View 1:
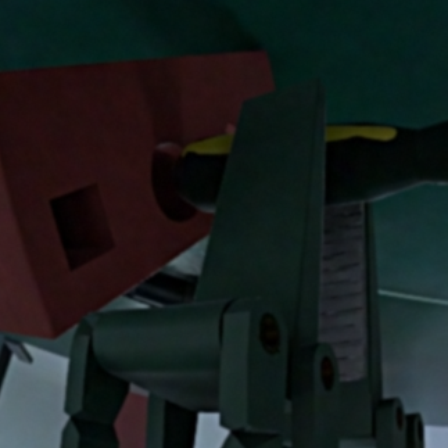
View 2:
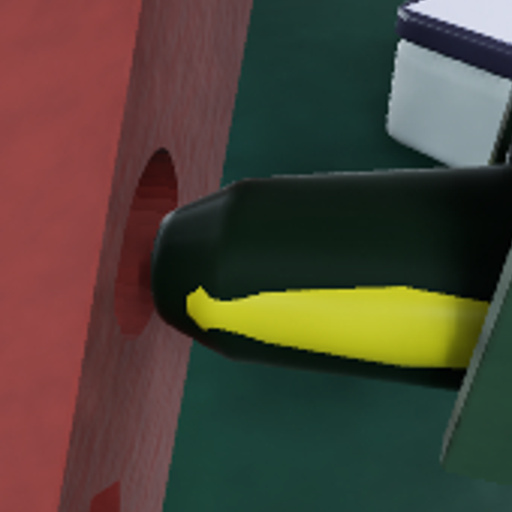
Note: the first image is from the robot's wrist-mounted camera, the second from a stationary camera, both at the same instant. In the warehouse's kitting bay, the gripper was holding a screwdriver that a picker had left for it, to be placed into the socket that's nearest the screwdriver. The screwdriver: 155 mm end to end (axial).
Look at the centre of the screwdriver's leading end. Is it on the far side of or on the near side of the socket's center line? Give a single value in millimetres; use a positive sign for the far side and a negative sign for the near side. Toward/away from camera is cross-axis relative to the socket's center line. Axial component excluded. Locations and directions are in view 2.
1

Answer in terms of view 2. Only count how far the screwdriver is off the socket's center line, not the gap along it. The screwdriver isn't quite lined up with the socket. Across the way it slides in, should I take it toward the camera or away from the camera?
toward

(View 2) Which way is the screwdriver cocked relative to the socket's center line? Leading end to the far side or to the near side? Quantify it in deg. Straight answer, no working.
Far side, 4 degrees

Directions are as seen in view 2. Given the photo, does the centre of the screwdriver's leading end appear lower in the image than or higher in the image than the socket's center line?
Lower

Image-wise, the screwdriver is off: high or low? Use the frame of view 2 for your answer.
Low

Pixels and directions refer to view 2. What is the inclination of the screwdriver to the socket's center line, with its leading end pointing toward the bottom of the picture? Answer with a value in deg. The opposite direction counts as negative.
6
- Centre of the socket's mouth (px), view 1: (176, 182)
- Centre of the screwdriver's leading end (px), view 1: (182, 176)
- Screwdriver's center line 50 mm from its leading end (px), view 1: (325, 165)
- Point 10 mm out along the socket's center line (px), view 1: (202, 178)
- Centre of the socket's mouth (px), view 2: (148, 246)
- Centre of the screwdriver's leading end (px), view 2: (156, 266)
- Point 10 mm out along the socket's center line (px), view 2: (233, 256)
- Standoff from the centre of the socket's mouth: 1 mm
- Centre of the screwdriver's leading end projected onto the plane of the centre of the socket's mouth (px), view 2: (147, 265)
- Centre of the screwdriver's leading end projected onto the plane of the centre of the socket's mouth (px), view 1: (179, 176)
